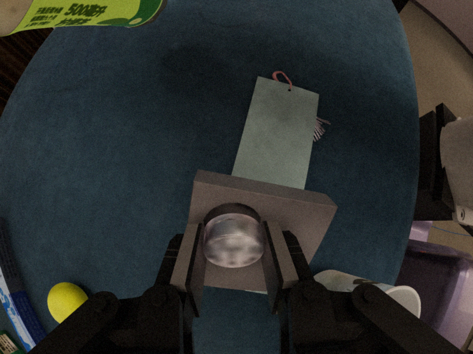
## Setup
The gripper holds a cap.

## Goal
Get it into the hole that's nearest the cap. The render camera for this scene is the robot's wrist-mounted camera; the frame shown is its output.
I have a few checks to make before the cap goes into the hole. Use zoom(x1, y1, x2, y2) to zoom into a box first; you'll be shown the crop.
zoom(180, 170, 290, 280)
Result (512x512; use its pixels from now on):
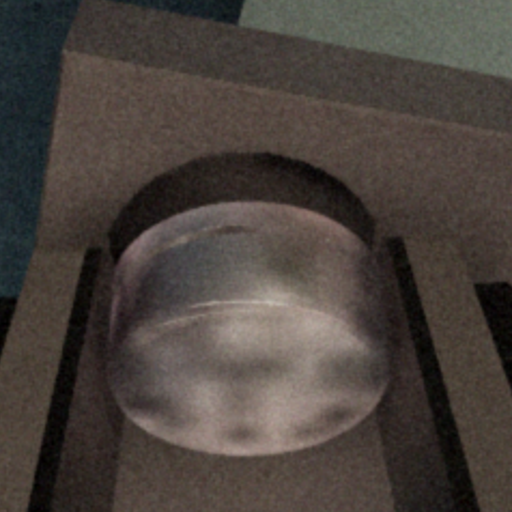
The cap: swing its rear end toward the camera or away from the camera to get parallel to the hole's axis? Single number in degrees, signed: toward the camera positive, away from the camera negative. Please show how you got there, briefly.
If it were straight, the cap would be seen about 37° from end-on
It's seen about 50° from end-on
Its rear end leans 50 - 37 = 13° away from the camera, so its leading end points toward the camera
=> 13
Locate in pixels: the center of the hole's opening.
(243, 276)
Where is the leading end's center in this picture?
(246, 294)
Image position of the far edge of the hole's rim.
(249, 380)
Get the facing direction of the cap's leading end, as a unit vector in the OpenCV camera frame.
[-0.03, -0.57, 0.82]
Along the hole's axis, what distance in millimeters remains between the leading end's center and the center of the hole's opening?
4.0 mm
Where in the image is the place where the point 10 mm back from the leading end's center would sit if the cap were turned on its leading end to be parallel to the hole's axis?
(249, 357)
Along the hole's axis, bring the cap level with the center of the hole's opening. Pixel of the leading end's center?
(245, 272)
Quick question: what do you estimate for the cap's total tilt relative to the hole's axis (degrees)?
14
